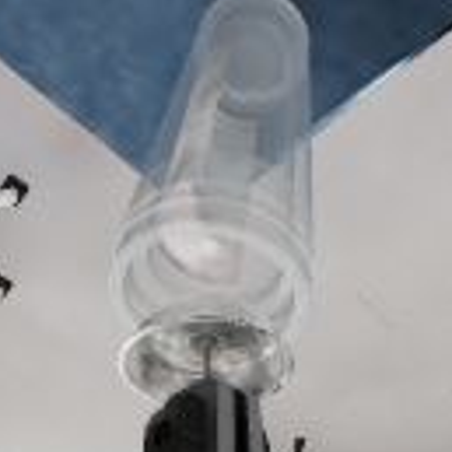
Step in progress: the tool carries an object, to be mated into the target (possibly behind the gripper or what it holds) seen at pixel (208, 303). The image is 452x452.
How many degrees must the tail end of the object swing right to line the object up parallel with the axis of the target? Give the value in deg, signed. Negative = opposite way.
-6

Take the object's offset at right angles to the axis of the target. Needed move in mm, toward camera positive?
-3.3 mm

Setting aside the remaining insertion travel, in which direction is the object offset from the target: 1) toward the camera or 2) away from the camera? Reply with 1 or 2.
1

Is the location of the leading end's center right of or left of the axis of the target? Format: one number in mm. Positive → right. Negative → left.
0.5

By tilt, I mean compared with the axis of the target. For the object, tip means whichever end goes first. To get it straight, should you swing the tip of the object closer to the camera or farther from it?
farther

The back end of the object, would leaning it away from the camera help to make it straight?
No
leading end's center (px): [207, 326]
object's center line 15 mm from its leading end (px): [206, 371]
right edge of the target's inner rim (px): [294, 316]
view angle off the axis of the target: 47°
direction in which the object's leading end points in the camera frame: [-0.04, -0.81, 0.58]
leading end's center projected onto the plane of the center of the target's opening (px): [211, 296]
